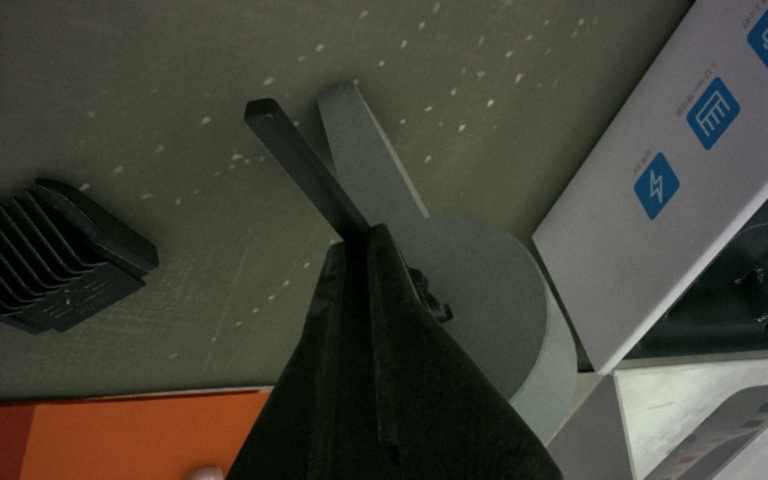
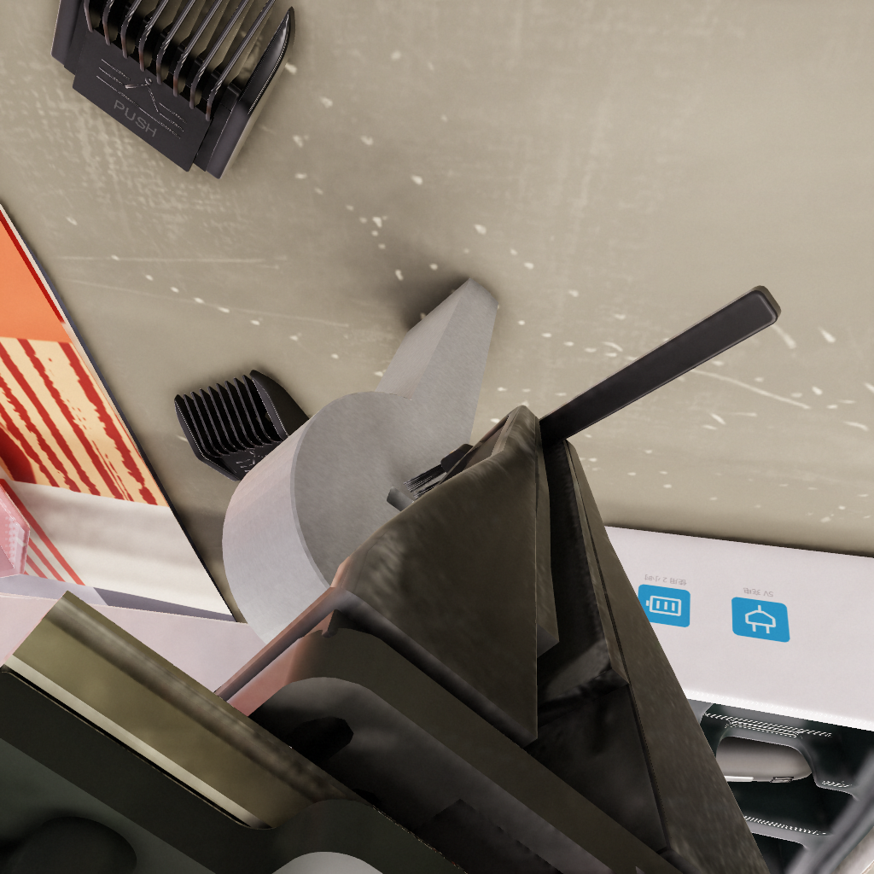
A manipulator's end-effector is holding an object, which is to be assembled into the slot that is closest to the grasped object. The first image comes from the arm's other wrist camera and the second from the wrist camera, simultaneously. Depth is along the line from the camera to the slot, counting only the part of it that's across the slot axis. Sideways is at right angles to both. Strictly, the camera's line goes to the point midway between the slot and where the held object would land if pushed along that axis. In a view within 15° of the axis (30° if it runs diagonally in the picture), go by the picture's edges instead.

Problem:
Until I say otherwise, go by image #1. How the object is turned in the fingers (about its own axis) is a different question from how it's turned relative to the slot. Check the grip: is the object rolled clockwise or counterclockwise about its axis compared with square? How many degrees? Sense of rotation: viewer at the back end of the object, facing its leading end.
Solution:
Clockwise, 17°

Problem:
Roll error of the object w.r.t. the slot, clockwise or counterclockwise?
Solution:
Clockwise

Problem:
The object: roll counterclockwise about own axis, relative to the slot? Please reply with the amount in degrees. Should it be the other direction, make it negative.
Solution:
-24

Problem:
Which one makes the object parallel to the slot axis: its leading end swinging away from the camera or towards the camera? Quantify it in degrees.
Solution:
0°

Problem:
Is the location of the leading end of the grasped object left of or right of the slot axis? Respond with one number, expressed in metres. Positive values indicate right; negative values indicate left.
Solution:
0.0003
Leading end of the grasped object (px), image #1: (422, 316)
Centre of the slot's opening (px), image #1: (425, 322)
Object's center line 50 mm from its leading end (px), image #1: (334, 204)
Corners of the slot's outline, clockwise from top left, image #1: (398, 326), (447, 302), (454, 317), (403, 342)
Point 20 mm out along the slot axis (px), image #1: (395, 283)
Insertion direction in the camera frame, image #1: [0.36, 0.48, 0.80]
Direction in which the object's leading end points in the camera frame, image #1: [0.36, 0.48, 0.80]
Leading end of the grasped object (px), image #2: (421, 505)
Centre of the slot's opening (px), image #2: (411, 509)
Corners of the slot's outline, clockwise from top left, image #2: (391, 485), (436, 517), (432, 533), (385, 501)
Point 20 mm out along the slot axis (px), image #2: (472, 473)
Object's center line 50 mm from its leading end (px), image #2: (602, 399)
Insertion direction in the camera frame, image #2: [-0.62, 0.42, 0.67]
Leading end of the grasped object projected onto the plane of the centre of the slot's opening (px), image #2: (413, 510)
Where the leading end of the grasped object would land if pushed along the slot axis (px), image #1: (426, 321)

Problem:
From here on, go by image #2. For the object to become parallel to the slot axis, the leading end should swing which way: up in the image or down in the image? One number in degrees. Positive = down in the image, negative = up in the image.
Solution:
0

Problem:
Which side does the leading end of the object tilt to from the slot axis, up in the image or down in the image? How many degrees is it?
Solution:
0°
